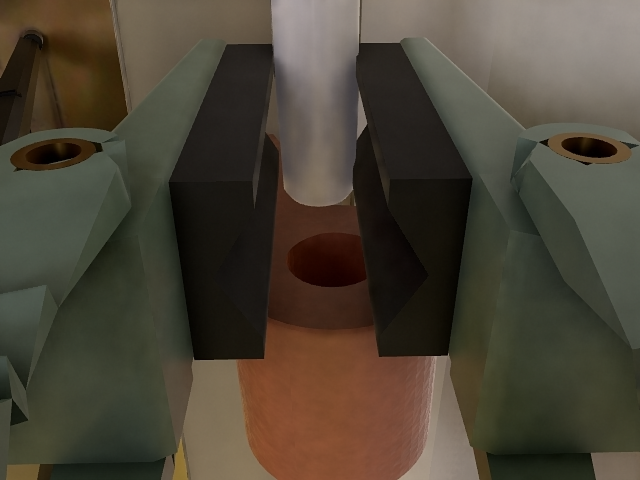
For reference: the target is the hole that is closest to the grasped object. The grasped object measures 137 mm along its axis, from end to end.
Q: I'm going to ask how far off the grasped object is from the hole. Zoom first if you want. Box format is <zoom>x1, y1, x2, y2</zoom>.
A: <zoom>130, 30, 510, 410</zoom>
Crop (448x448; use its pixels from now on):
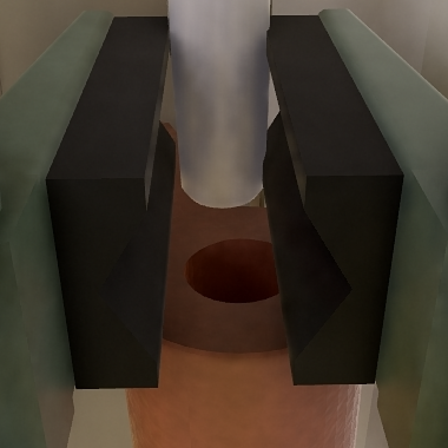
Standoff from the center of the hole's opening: 12.0 mm
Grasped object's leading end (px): (223, 191)
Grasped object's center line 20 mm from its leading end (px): (220, 57)
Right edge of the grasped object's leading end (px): (264, 190)
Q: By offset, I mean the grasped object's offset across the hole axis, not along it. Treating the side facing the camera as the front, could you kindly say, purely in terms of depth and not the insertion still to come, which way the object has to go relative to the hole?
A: Toward the front
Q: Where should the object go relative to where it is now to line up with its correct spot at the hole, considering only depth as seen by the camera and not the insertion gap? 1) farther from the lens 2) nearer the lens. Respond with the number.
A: 2
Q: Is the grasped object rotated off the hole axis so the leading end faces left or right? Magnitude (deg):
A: 0°
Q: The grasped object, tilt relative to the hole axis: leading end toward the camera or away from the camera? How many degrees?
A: 0°
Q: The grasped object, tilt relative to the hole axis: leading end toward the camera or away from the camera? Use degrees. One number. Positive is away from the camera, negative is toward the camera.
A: 0
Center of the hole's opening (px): (240, 269)
